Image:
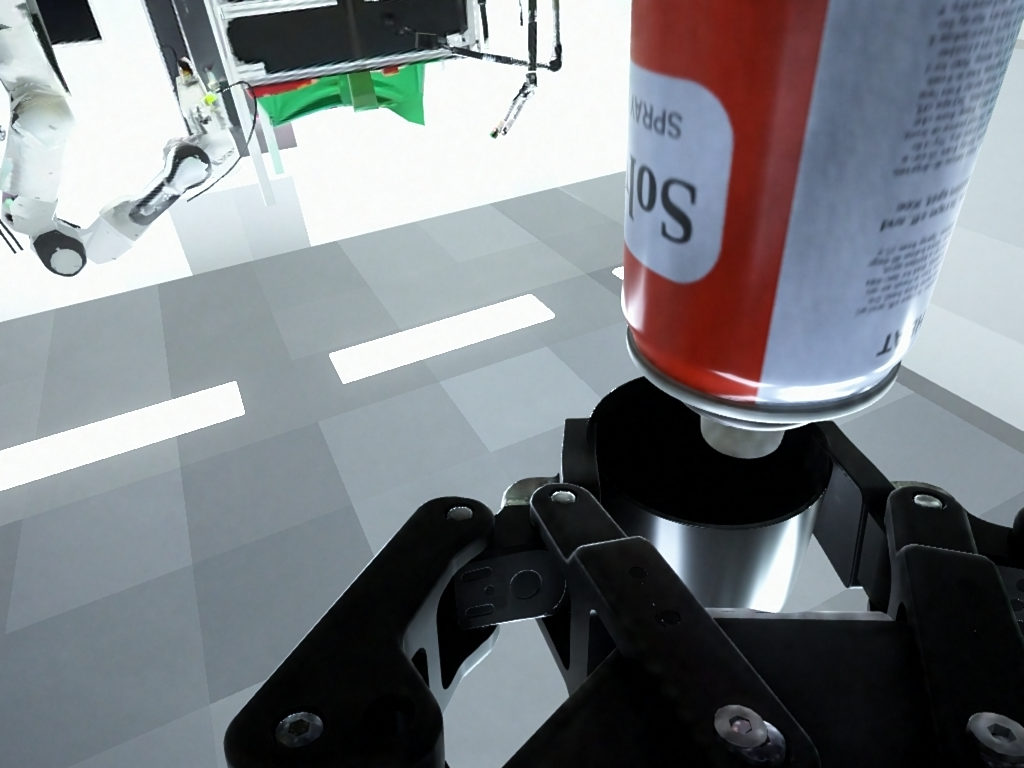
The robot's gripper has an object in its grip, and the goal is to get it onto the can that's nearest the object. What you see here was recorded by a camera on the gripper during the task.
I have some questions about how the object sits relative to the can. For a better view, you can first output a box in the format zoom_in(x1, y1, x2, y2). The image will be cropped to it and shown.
zoom_in(510, 290, 940, 720)
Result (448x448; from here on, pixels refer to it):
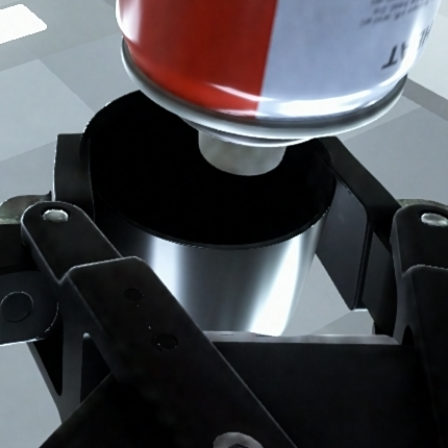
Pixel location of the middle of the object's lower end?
[203, 153]
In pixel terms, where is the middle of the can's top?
[240, 150]
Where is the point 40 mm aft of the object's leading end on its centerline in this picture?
[184, 276]
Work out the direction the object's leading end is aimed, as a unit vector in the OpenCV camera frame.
[-0.05, -0.80, -0.59]
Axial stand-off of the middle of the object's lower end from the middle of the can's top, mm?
2 mm
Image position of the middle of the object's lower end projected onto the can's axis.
[238, 159]
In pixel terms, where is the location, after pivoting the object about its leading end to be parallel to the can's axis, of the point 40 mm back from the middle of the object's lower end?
[186, 277]
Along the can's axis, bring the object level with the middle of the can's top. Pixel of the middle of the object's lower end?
[204, 145]
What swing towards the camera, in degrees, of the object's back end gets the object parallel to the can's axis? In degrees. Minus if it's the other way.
0
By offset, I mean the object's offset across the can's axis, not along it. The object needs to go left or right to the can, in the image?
Right
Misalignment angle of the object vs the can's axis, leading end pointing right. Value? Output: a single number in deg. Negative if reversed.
1
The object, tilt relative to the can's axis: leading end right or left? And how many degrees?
right, 1 degree
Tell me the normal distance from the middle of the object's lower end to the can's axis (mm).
7 mm
